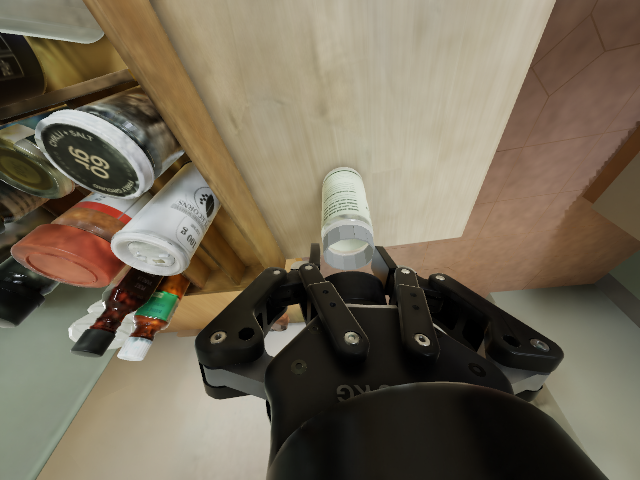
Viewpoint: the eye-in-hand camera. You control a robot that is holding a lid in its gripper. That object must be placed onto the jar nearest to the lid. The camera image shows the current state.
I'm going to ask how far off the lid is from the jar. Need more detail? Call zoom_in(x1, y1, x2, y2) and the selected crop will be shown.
zoom_in(280, 220, 410, 350)
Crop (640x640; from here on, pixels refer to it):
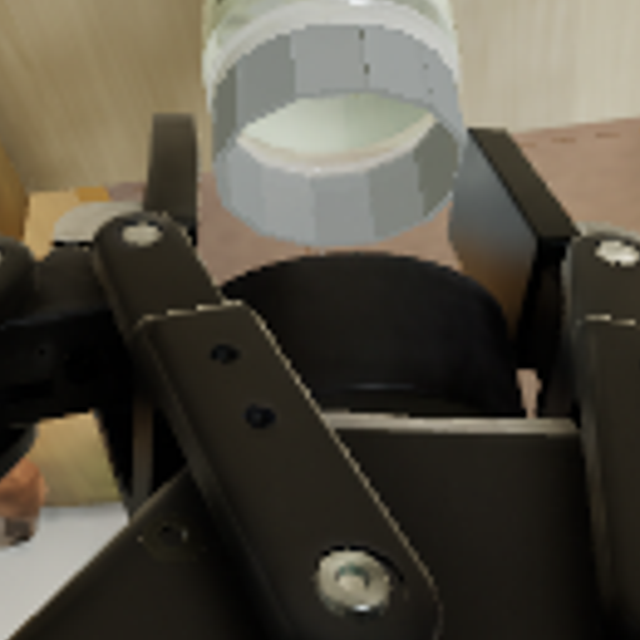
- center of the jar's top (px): (340, 174)
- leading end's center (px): (338, 344)
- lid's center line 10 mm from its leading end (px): (344, 408)
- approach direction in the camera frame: [0.01, -0.73, 0.68]
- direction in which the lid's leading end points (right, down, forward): [0.00, -0.73, 0.68]
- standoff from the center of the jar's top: 0.0315 m
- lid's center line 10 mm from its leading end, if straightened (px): (344, 408)
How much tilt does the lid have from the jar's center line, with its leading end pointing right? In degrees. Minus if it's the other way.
0
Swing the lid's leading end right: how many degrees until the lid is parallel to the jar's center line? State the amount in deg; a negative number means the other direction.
0
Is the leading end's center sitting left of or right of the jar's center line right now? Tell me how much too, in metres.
left, 0.0031 m
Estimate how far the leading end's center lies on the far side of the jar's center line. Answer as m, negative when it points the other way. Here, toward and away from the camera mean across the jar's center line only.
0.0005
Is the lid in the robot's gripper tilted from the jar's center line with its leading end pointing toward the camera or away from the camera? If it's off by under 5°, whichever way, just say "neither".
neither
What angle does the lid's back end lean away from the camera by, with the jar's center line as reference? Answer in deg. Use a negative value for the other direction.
0
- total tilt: 0°
